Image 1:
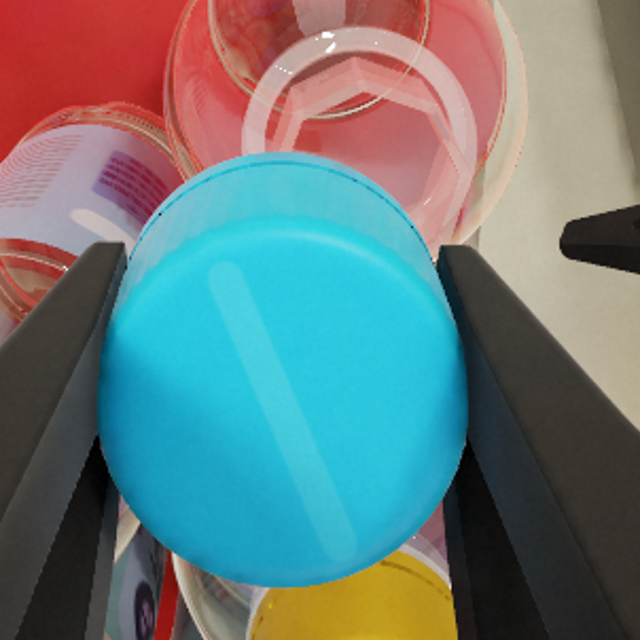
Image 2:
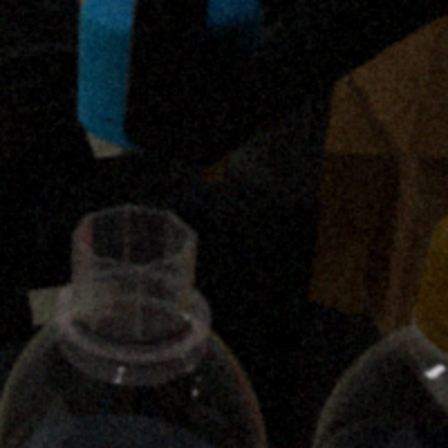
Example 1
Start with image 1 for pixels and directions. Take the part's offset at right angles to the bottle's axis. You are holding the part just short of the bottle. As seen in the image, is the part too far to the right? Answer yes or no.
No

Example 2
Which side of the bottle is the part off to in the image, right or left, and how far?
Left, 11.1 mm

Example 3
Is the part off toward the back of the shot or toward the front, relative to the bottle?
Toward the back

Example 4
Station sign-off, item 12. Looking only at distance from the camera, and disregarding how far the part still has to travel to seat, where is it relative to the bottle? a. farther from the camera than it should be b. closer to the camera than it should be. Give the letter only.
a
